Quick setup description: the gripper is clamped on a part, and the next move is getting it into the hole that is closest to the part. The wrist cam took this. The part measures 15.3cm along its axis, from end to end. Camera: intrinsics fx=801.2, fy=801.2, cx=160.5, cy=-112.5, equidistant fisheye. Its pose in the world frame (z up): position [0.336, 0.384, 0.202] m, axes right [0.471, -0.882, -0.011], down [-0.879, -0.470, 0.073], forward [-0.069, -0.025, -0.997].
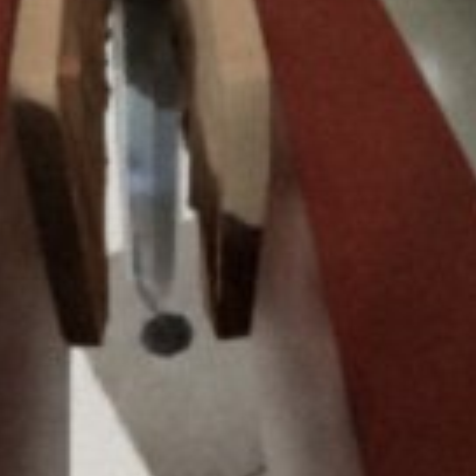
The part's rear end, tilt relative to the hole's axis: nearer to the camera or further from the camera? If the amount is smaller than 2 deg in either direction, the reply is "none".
Nearer
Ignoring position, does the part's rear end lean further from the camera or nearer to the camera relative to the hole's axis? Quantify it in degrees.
10 deg nearer
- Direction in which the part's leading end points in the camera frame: [0.03, 0.83, 0.56]
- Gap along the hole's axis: 11.4 mm
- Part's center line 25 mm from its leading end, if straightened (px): (129, 208)
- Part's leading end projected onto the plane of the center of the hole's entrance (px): (167, 347)
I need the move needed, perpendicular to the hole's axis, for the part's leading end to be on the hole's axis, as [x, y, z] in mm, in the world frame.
[0.9, 0.5, -2.6]
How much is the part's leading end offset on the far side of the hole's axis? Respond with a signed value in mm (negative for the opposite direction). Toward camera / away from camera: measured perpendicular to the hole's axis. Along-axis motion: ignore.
-2.7
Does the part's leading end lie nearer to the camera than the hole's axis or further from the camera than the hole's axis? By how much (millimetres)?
2.7 mm nearer
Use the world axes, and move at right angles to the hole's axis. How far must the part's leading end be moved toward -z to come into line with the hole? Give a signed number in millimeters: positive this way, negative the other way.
2.6
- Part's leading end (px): (156, 311)
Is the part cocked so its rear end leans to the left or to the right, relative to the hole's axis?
Right
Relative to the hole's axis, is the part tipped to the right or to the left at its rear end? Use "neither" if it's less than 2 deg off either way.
Right
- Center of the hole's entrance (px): (167, 334)
